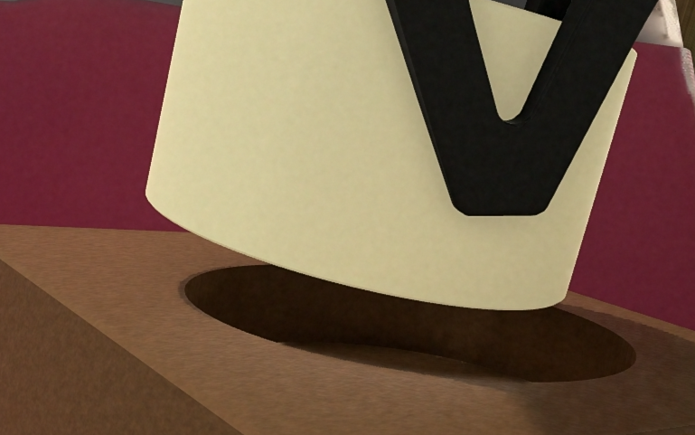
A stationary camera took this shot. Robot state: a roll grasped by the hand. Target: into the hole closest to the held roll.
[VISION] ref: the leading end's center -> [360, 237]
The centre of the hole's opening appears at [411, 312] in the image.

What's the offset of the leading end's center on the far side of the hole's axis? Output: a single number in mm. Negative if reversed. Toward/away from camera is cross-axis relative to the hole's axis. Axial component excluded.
3
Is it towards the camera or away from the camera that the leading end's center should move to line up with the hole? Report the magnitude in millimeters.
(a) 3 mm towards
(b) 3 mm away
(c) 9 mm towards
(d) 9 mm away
a
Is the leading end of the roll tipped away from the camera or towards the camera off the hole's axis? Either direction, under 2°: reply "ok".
Away
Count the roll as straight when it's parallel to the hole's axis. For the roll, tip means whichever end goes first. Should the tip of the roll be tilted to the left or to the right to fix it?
The tip should be tilted to the right.
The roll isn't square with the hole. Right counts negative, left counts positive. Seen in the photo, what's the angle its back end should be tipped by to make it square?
6°
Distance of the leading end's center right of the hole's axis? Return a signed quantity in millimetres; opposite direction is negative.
-12
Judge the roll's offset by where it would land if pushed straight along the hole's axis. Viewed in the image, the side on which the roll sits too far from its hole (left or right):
Left
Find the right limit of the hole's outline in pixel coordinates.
[630, 345]
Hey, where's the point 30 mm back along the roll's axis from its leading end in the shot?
[396, 90]
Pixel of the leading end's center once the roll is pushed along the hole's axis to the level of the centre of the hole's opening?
[351, 300]
